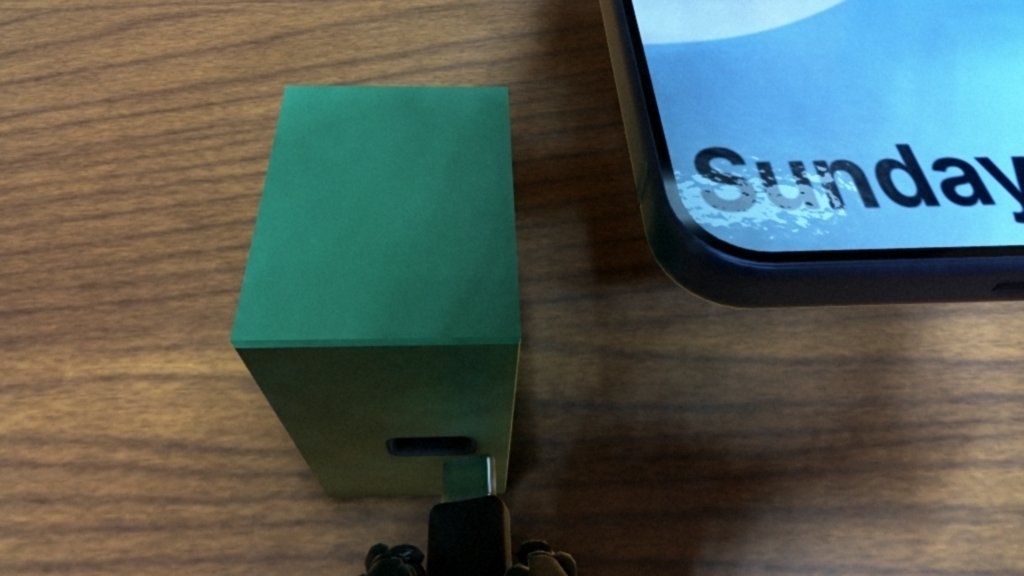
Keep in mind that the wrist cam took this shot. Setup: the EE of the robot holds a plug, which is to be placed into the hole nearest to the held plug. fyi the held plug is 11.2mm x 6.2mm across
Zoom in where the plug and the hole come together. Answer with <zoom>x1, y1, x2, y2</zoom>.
<zoom>350, 326, 600, 576</zoom>
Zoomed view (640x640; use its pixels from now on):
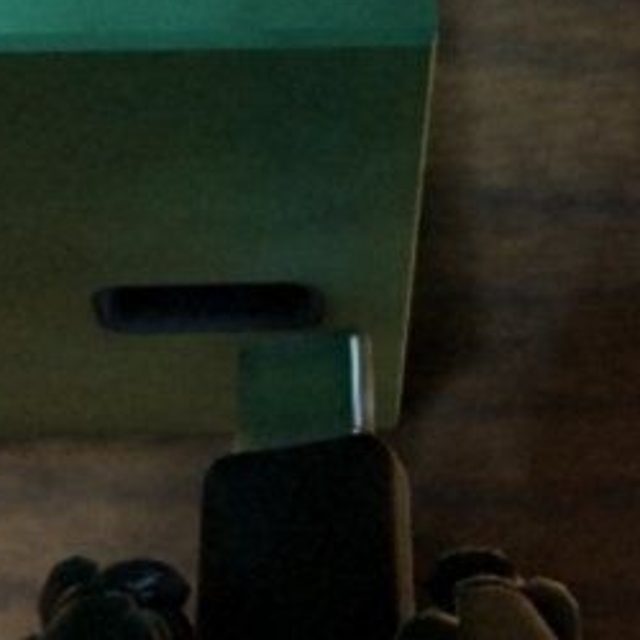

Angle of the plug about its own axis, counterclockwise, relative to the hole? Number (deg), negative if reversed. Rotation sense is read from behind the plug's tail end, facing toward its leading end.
17

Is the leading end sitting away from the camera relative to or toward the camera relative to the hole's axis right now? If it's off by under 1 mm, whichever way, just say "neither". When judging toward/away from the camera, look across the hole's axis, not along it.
toward

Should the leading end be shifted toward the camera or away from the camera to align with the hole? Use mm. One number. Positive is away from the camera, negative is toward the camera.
1.7

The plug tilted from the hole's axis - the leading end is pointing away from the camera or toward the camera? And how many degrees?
away, 10°

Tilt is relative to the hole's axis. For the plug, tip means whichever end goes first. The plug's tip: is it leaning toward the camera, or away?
away

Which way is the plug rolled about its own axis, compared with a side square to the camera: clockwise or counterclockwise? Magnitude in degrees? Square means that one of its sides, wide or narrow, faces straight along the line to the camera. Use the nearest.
counterclockwise, 18°
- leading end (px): (303, 338)
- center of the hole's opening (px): (209, 308)
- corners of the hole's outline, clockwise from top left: (97, 287), (313, 282), (314, 328), (111, 333)
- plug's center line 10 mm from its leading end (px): (304, 498)
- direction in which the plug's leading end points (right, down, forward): [-0.05, -0.72, 0.69]
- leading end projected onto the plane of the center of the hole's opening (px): (303, 297)
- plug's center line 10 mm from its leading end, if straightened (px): (304, 510)
